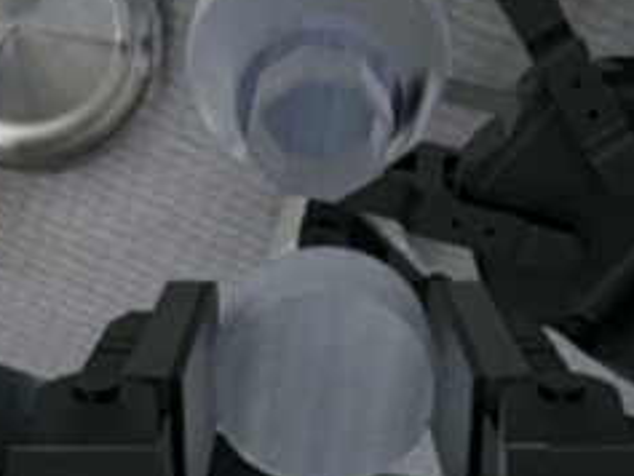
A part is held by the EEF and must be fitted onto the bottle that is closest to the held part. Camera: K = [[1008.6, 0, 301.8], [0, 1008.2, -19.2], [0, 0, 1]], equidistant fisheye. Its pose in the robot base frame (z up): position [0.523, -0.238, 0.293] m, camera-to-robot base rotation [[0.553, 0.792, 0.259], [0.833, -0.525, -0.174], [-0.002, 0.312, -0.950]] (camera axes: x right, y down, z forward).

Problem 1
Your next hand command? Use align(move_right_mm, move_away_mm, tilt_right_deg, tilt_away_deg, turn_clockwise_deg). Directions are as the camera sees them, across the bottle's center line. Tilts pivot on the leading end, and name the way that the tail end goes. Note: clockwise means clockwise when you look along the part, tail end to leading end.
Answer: align(0.4, -15.3, 0, 17, 0)

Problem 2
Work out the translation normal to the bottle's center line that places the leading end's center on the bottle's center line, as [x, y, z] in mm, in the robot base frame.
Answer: [-12.8, 8.4, 0.0]

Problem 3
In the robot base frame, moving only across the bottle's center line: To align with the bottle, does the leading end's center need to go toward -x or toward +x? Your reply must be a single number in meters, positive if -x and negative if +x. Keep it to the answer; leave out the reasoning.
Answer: 0.0128

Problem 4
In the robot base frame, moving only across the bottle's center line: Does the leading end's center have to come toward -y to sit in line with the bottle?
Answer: No

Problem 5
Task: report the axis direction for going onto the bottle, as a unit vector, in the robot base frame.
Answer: [0.00, 0.00, -1.00]
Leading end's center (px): (323, 346)
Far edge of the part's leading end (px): (326, 438)
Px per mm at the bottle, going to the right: 5.7
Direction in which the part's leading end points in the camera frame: [0.02, -0.02, 1.00]
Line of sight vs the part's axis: 22°
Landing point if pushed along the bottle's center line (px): (320, 214)
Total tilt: 17°
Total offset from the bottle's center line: 0.0153 m
